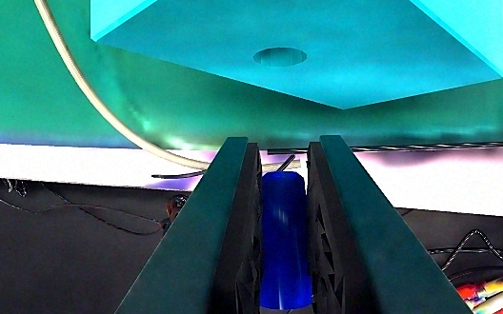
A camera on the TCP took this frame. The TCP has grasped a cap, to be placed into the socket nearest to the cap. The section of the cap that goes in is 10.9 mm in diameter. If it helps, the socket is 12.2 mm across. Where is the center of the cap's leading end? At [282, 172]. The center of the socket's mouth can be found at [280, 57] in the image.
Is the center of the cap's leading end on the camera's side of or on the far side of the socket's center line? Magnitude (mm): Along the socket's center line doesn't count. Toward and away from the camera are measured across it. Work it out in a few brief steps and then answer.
Leading end at [282, 172], socket at [280, 57]
Gap along the axis ≈ 26.2 mm
Pushed straight in, it lands at [279, 45]
Its miss has a component of 12.6 px towards the camera
Scale that way ≈ 1.72 px/mm
Offset = 12.6 / 1.72 = 7.3 mm
Answer: camera's side, 7.3 mm
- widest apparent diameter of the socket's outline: 53 px
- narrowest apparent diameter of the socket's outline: 19 px
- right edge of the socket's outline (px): [307, 56]
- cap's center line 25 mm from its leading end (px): [284, 295]
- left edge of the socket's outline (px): [253, 58]
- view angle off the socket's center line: 70°
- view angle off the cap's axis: 87°
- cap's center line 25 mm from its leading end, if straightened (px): [284, 296]
